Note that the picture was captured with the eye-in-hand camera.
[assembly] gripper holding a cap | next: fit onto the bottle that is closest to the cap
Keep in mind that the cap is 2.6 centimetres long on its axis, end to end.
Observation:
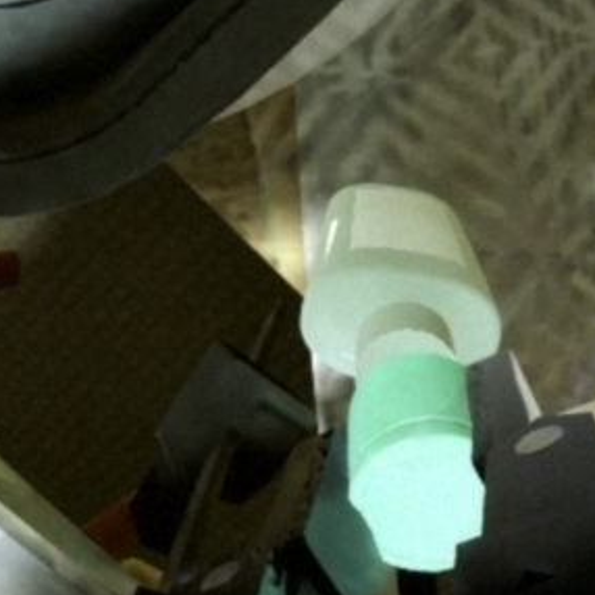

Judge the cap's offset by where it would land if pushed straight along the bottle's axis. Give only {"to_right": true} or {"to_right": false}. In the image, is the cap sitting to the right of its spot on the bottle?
{"to_right": true}

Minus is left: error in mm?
1.4 mm

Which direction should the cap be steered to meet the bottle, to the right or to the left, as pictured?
It should be steered to the left.

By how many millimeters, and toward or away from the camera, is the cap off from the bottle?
2.6 mm away from the camera.

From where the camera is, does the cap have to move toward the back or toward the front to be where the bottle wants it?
front

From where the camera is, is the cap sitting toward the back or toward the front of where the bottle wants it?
back
